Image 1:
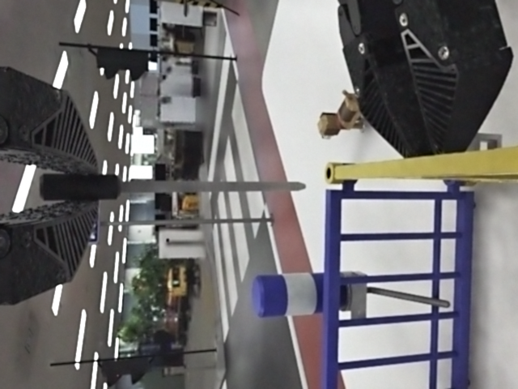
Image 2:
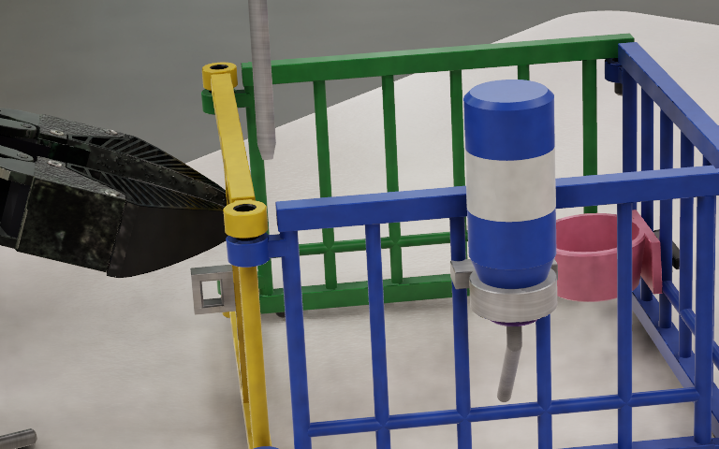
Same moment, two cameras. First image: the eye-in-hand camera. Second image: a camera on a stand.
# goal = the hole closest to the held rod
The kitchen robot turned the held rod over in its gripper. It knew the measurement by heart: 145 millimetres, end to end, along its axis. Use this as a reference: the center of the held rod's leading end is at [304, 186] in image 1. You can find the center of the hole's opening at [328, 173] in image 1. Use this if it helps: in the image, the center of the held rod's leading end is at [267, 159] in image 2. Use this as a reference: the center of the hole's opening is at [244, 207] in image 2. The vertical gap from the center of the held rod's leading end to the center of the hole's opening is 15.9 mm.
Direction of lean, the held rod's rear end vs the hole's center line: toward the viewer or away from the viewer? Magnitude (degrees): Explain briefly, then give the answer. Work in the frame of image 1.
If it were straight, the held rod would be seen about 69° from end-on
It's seen about 57° from end-on
Its rear end leans 69 - 57 = 12° toward the viewer, so its leading end points away from the viewer
Answer: toward, 12°

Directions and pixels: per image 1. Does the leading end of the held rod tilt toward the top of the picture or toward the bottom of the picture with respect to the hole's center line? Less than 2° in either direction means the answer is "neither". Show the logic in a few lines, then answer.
Leading end at [304, 186]
50 mm back along its center line: [230, 186]
If it were straight, that would be at [225, 185]
The difference has a component of 1.0 px toward the bottom of the picture
At about 1.72 px/mm, that's 1.0 / 1.72 = 0.6 mm
Its rear end leans asin(0.6 / 50) = 1° that way, so its leading end points toward the top of the picture
Answer: neither

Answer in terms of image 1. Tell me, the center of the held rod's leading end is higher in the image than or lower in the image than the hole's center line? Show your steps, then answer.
Leading end at [304, 186], hole at [328, 173]
Gap along the axis ≈ 15.9 mm
Pushed straight in, it lands at [328, 186]
Its miss has a component of 13.4 px toward the bottom of the picture
Scale that way ≈ 1.58 px/mm
Offset = 13.4 / 1.58 = 8.5 mm
Answer: lower
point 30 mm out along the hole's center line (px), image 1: [283, 172]
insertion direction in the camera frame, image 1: [0.97, 0.01, 0.25]
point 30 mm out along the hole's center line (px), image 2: [238, 119]
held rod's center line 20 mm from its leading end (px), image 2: [263, 97]
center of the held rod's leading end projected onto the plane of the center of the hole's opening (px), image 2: [271, 205]
